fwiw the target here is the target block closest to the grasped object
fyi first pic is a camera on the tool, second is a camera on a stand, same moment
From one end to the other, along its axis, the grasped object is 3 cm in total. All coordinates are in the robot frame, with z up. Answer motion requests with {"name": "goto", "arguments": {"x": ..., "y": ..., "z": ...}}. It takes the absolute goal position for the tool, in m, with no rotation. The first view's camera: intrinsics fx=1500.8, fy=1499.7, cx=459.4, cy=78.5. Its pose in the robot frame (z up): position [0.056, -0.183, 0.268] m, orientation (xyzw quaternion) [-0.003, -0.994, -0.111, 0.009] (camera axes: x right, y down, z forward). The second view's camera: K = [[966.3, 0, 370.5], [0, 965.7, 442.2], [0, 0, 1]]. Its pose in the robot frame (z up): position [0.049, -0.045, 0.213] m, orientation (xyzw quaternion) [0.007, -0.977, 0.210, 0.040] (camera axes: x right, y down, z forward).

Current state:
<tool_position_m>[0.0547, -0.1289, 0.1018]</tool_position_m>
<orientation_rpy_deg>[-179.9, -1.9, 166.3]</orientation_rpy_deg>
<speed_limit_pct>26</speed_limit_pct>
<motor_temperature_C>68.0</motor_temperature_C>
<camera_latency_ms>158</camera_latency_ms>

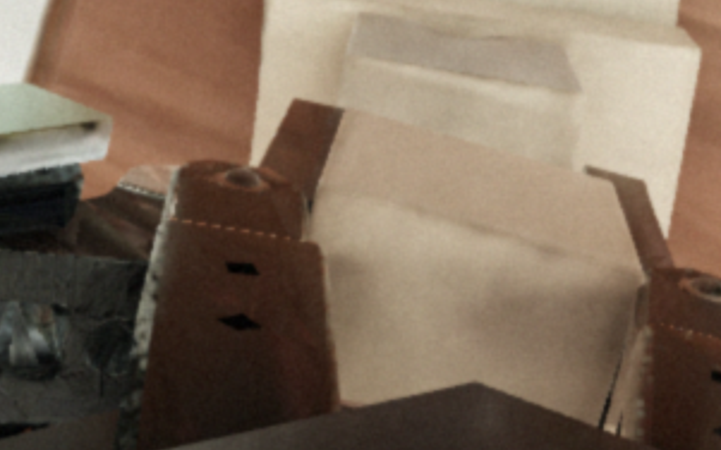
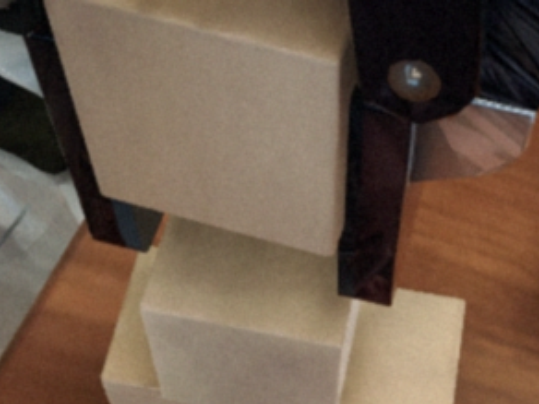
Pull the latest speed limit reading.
26%
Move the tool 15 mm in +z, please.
{"name": "goto", "arguments": {"x": 0.0547, "y": -0.1289, "z": 0.1168}}
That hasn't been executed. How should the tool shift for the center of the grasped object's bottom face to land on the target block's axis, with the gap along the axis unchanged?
{"name": "goto", "arguments": {"x": 0.0542, "y": -0.1304, "z": 0.1018}}
